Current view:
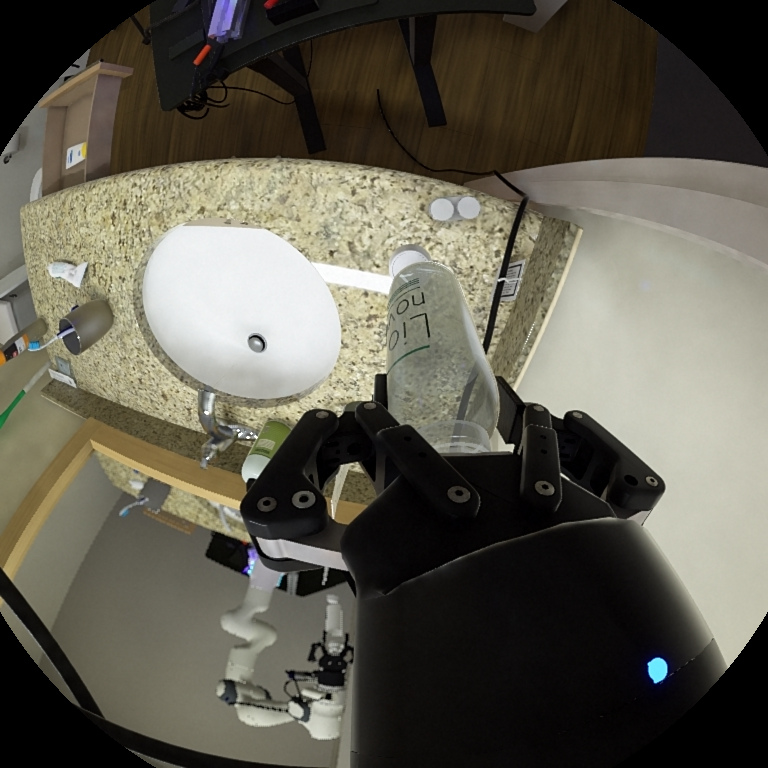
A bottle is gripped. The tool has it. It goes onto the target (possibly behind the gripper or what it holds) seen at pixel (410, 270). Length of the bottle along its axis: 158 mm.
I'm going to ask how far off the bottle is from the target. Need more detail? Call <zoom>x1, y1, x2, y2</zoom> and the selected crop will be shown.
<zoom>320, 190, 520, 390</zoom>
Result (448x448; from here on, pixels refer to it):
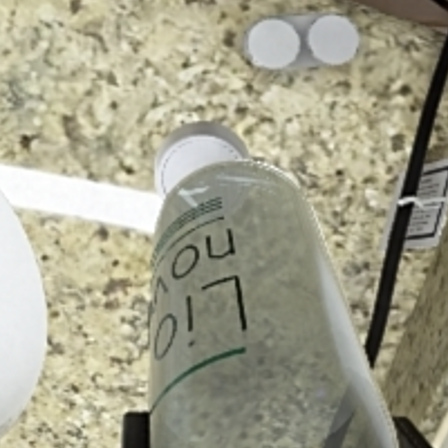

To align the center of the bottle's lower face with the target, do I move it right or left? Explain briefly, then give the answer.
Leading end at [234, 227], target at [203, 179]
Gap along the axis ≈ 9.4 mm
Pushed straight on, it lands at [233, 220]
Its miss has a component of 27.4 px right
Scale that way ≈ 2.82 px/mm
Offset = 27.4 / 2.82 = 9.7 mm
=> left

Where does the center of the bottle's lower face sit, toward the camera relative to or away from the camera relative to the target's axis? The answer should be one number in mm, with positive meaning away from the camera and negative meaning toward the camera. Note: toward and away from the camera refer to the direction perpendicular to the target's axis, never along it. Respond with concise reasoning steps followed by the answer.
Leading end at [234, 227], target at [203, 179]
Gap along the axis ≈ 9.4 mm
Pushed straight on, it lands at [233, 220]
Its miss has a component of 42.4 px away from the camera
Scale that way ≈ 2.69 px/mm
Offset = 42.4 / 2.69 = 15.8 mm
=> 15.8

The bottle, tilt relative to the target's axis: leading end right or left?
left

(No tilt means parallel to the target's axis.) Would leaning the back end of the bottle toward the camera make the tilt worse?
No

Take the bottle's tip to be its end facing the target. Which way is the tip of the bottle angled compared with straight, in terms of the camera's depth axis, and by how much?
Toward the camera, 15°

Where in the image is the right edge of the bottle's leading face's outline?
[312, 222]

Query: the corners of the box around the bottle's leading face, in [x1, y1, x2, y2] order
[156, 158, 312, 290]

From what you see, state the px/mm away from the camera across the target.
2.7
